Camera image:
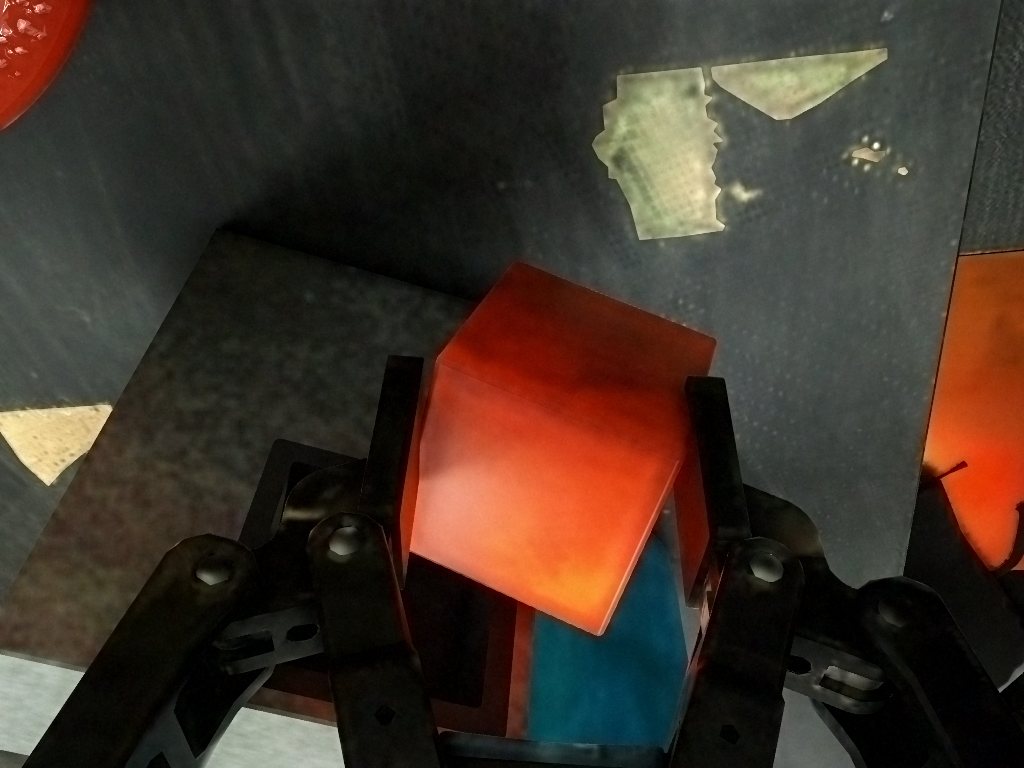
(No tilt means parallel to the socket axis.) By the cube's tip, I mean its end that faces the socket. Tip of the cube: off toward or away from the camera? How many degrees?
Toward, 7°

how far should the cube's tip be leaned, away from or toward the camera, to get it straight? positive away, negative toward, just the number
+7°

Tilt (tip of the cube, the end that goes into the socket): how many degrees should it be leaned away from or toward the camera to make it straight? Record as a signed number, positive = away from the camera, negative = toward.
7°

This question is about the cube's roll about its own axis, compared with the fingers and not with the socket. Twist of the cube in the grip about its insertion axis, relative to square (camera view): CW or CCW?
CW

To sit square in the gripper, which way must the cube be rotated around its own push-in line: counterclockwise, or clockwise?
It must be rotated counterclockwise, by 17 degrees.

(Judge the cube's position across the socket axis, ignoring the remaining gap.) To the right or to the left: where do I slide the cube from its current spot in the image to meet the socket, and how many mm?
To the left, 24.9 mm

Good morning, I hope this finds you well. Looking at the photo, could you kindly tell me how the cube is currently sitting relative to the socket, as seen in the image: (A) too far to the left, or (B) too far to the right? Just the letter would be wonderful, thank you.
B

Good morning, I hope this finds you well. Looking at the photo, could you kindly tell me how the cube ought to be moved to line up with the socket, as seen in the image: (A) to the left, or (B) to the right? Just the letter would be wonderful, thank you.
A

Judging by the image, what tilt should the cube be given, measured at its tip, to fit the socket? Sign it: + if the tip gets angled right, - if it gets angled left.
-4°

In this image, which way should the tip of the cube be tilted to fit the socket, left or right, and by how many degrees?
Left, 4 degrees

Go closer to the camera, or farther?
Closer.

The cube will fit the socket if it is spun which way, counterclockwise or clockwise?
counterclockwise

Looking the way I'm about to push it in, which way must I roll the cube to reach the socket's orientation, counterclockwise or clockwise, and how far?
Counterclockwise, 16°.
